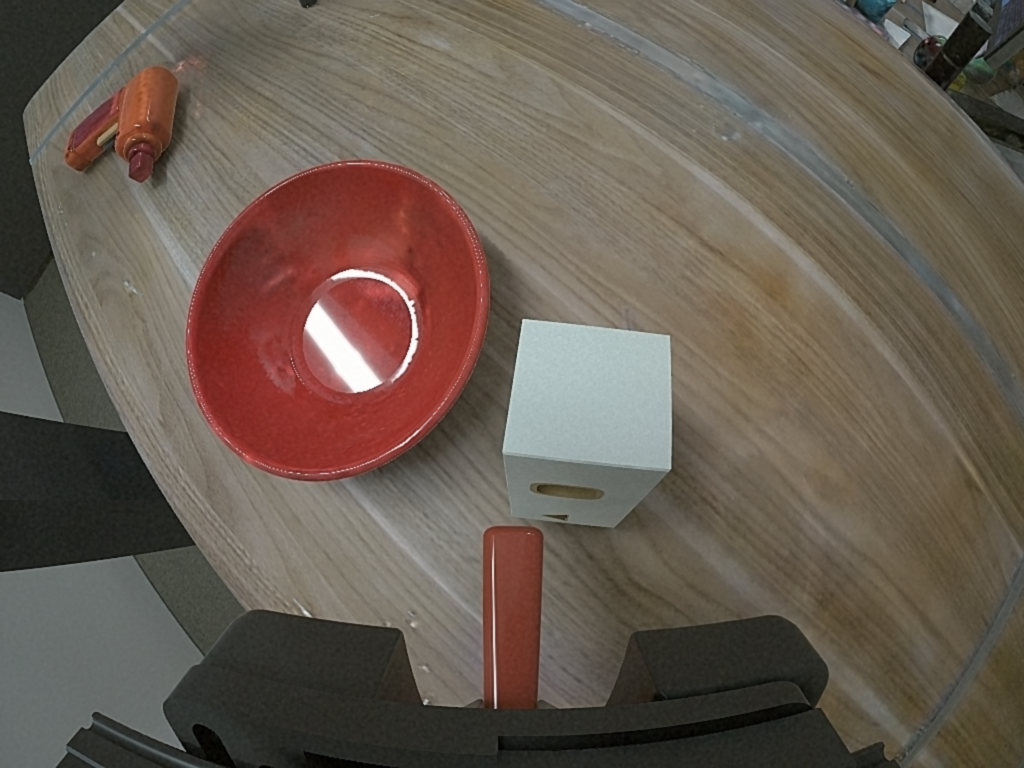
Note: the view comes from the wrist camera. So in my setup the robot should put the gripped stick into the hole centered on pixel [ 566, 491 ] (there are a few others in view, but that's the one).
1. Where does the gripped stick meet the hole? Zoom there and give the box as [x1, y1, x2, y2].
[290, 380, 630, 720]
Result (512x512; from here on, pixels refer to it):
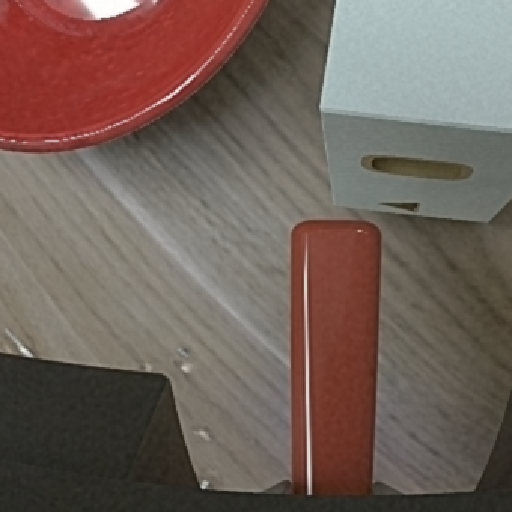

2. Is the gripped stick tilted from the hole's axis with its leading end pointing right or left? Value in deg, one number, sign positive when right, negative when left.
-7

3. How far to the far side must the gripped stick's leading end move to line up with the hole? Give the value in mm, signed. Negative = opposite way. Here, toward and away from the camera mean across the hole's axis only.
+2

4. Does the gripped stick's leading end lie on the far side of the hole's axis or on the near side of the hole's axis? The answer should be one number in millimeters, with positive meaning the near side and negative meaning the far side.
+2

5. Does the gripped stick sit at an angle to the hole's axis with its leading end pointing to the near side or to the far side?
Far side

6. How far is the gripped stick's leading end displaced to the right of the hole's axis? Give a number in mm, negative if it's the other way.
-16

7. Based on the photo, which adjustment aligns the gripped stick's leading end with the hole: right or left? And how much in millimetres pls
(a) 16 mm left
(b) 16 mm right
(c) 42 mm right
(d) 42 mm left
b
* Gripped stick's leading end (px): [336, 221]
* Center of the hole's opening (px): [416, 168]
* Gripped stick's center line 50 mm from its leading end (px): [333, 445]
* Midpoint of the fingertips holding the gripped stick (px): [327, 496]
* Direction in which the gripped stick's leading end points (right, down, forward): [0.02, -0.87, 0.49]
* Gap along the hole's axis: 15 mm
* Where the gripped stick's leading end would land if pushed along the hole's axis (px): [345, 158]
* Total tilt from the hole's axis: 7°
